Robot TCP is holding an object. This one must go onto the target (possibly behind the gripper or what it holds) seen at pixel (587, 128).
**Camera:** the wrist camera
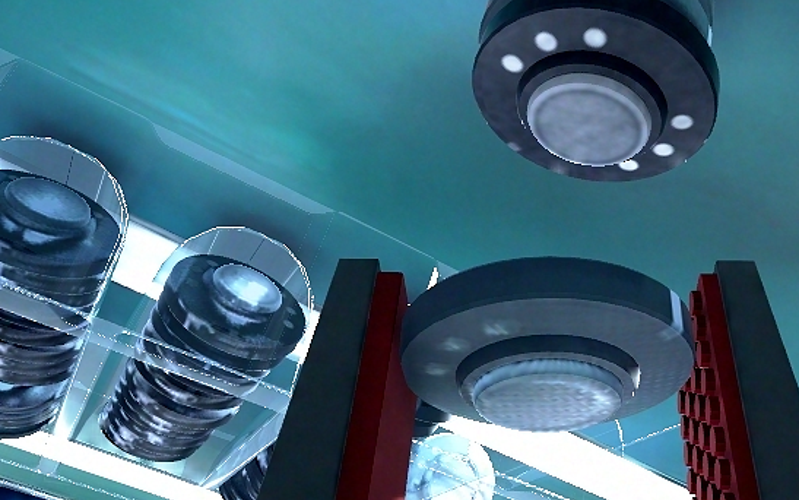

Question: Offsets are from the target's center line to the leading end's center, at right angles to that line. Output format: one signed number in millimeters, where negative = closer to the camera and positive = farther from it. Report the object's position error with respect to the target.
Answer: 1.9
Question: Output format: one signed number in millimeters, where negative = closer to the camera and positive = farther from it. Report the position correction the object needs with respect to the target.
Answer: -1.9
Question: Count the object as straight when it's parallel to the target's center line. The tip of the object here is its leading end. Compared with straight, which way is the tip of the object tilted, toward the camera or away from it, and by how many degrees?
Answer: Away from the camera, 2°
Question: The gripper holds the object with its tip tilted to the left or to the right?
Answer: The tip is tilted to the left.
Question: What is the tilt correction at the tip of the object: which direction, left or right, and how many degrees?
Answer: Right, 11°
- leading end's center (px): (547, 335)
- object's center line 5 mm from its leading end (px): (547, 371)
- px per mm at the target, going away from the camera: 4.7
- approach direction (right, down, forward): [0.18, -0.84, 0.52]
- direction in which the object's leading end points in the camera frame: [-0.02, -0.84, 0.54]
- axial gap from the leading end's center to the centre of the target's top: 32.8 mm
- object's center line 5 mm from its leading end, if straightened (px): (539, 370)
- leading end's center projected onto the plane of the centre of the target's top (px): (588, 137)
